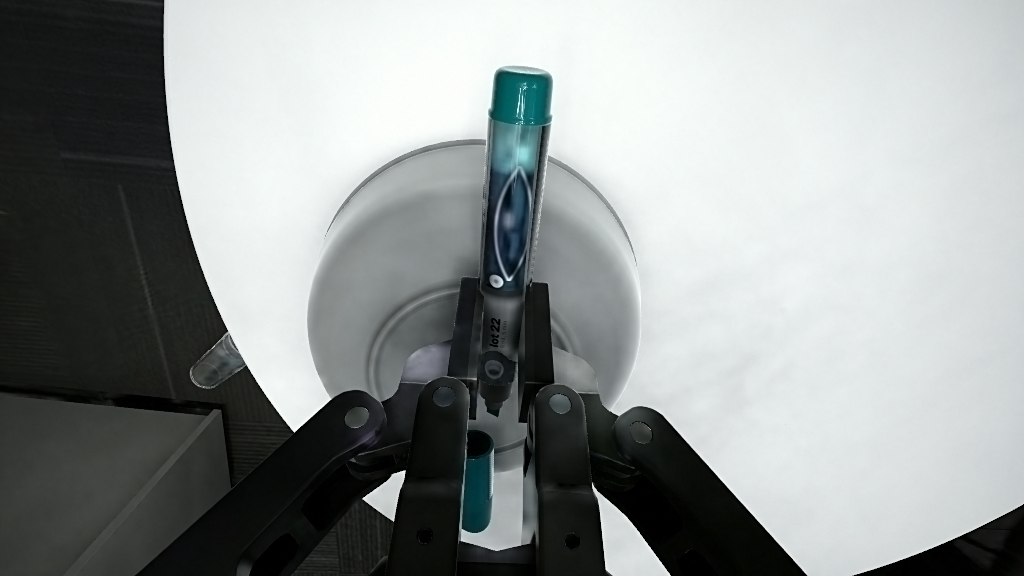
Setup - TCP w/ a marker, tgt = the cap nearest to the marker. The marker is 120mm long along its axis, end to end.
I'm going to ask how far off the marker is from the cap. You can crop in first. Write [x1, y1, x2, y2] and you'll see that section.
[420, 330, 580, 490]
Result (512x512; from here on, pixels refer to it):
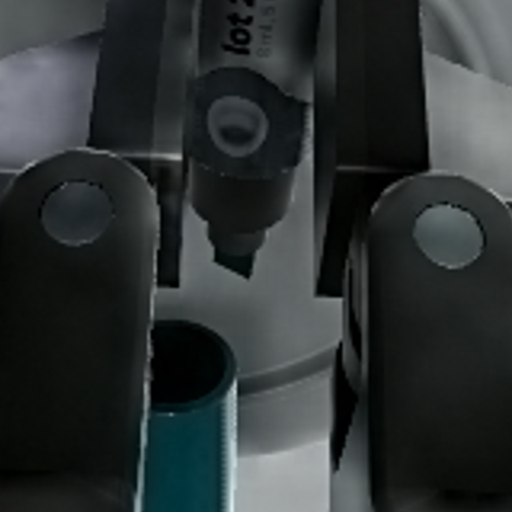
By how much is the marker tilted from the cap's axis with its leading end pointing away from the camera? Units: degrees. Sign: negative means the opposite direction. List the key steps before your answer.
If it were straight, the marker would be seen about 51° from end-on
It's seen about 39° from end-on
Its rear end leans 51 - 39 = 12° nearer to the camera, so its leading end points further from the camera
=> 12
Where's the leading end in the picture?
(240, 266)
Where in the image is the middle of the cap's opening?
(171, 363)
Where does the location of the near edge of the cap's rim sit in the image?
(167, 404)
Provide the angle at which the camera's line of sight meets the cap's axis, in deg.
47°
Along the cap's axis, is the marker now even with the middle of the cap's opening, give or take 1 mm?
No
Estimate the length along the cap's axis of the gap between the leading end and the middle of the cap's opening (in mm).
15.7 mm
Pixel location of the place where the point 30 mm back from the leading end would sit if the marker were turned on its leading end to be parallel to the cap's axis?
(258, 50)
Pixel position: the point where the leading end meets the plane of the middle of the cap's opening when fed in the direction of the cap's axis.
(231, 368)
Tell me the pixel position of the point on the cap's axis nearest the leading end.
(178, 261)
